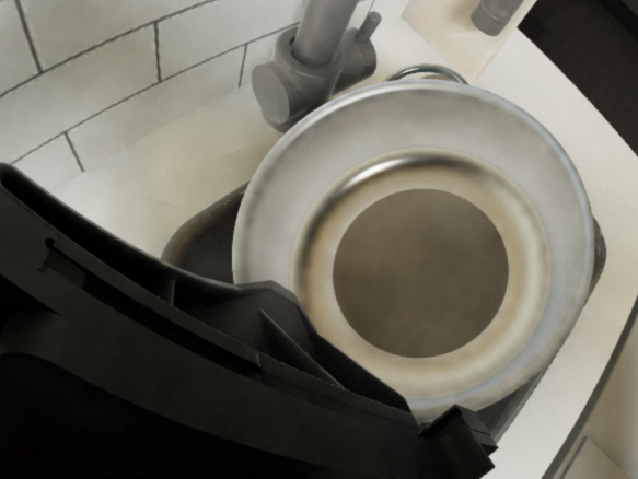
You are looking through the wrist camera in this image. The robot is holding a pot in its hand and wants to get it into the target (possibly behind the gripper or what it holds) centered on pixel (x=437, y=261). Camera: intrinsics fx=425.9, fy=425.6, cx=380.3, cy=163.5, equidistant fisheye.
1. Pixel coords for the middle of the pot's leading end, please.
x=419, y=269

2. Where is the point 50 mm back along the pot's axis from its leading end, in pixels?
x=407, y=230

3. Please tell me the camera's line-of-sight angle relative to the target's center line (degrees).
33°

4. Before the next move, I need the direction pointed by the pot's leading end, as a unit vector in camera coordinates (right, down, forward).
[0.16, 0.48, 0.86]

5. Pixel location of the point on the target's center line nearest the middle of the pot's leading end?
x=460, y=246

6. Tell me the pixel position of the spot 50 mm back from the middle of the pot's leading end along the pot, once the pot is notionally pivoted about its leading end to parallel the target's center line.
x=481, y=226

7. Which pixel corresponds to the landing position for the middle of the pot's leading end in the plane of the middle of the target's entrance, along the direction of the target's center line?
x=398, y=283

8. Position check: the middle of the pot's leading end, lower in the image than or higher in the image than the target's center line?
lower

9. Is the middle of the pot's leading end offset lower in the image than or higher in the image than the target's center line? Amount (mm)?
lower, 13.1 mm

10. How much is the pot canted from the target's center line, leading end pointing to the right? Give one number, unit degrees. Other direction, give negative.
+29

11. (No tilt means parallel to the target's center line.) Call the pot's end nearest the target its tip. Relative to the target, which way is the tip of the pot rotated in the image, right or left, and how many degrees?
Right, 29 degrees

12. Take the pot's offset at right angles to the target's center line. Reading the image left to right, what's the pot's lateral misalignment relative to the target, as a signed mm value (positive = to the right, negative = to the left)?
-21.5 mm

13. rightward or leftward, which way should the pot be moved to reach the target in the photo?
rightward
